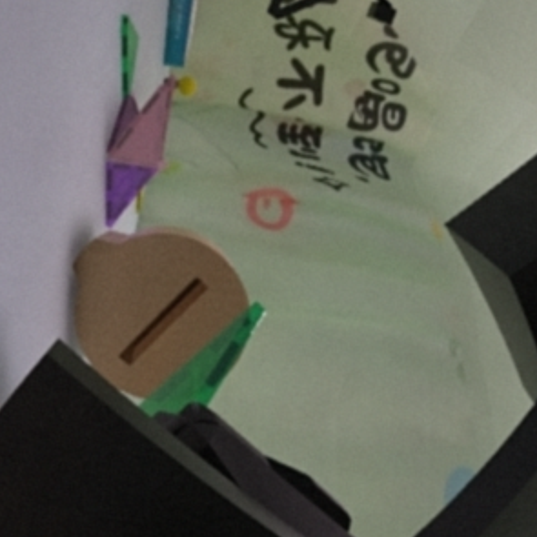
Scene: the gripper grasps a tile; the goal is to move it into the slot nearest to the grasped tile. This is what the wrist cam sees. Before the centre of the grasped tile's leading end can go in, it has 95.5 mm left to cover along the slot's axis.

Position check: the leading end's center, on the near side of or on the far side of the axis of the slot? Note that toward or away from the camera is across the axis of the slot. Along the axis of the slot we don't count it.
Near side
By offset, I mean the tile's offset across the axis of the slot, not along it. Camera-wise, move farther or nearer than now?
Farther
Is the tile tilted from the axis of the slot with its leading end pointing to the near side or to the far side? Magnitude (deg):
Near side, 2.4°
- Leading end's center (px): (198, 359)
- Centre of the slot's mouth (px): (161, 323)
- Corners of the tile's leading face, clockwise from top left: (139, 404), (255, 300), (264, 310), (148, 411)
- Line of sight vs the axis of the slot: 18.7°
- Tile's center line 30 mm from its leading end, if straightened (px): (201, 393)
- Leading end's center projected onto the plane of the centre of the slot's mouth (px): (193, 300)
